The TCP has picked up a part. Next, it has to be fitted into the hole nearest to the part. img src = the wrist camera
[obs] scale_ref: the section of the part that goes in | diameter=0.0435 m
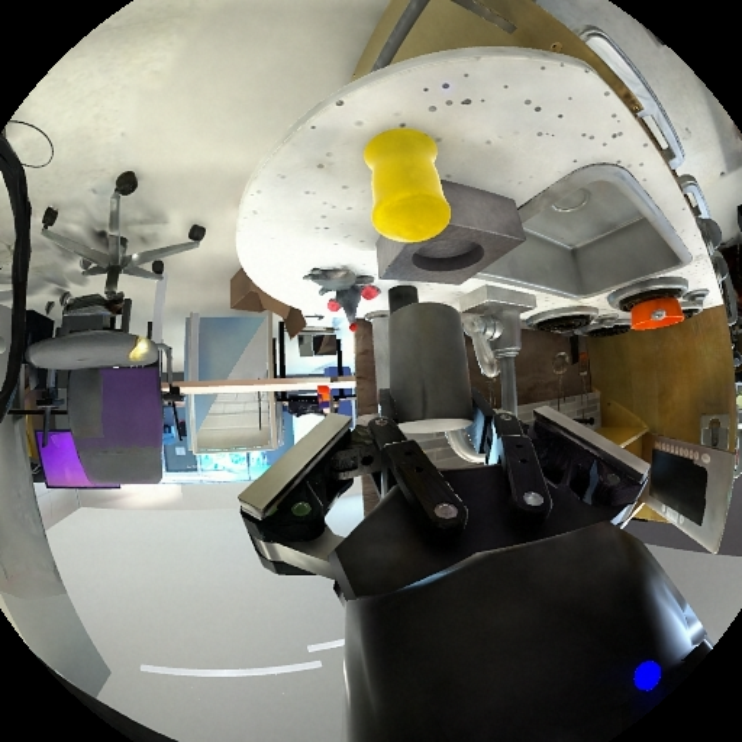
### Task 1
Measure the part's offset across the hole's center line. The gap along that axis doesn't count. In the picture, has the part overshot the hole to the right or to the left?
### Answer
It has overshot to the left.
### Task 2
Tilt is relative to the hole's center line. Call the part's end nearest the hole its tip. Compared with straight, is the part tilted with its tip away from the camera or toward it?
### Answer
It's tilted with its tip away from the camera.
